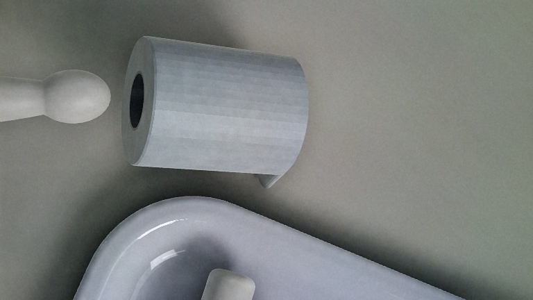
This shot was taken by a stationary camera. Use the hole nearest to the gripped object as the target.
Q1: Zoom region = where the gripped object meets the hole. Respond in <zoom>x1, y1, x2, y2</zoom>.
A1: <zoom>20, 10, 180, 170</zoom>
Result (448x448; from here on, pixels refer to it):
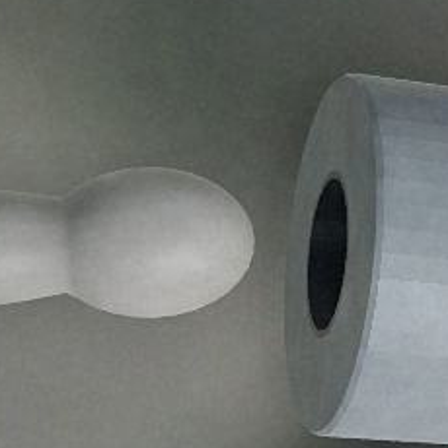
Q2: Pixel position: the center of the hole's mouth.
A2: (326, 254)
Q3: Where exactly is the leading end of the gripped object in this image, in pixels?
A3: (254, 239)
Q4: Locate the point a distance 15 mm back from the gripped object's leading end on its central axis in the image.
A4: (93, 244)
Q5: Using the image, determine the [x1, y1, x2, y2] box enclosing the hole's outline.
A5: [307, 178, 347, 330]
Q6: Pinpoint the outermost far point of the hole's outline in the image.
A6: (308, 252)
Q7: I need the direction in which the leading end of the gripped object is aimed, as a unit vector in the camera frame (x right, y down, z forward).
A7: [0.99, -0.05, 0.16]
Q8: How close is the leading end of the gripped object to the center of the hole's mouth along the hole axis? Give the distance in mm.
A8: 8 mm
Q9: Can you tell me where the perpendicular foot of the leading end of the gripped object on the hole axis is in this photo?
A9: (248, 246)
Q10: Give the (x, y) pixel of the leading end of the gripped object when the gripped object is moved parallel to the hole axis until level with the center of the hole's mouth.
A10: (334, 247)
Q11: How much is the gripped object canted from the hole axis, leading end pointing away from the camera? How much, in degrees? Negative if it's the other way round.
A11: -15
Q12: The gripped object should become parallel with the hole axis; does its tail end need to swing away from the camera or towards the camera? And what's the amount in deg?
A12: towards, 15°
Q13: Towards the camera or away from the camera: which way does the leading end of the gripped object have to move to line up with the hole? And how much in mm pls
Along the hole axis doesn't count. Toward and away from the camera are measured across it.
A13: away, 3 mm
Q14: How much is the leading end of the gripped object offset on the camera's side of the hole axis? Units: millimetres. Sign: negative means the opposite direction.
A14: +3
